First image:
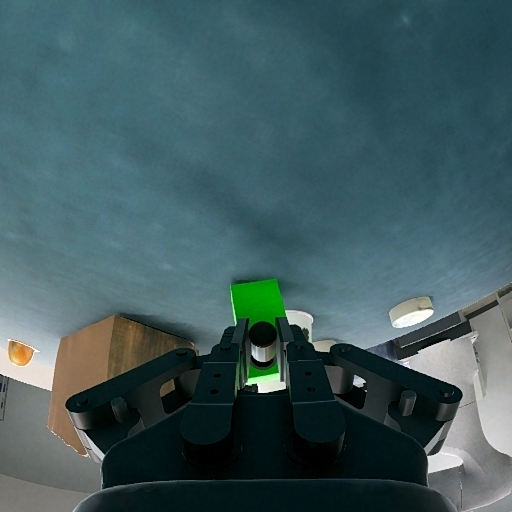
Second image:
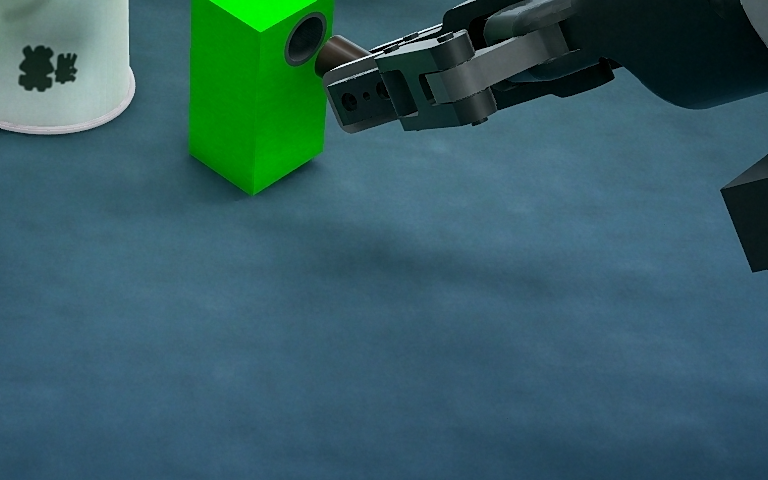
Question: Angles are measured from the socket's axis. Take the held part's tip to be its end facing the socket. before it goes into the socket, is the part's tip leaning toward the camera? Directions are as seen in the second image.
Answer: yes
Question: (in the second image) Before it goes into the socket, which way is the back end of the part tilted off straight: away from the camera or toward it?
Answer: The back end is tilted 4° away from the camera.
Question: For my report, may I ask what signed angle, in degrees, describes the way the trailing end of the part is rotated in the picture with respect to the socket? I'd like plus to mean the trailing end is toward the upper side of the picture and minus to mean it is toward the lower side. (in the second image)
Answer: +2°
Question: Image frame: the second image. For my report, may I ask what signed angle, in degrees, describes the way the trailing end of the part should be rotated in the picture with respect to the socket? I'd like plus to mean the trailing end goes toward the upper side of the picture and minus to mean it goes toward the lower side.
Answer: -2°
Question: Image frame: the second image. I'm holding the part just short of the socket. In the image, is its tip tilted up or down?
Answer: Down
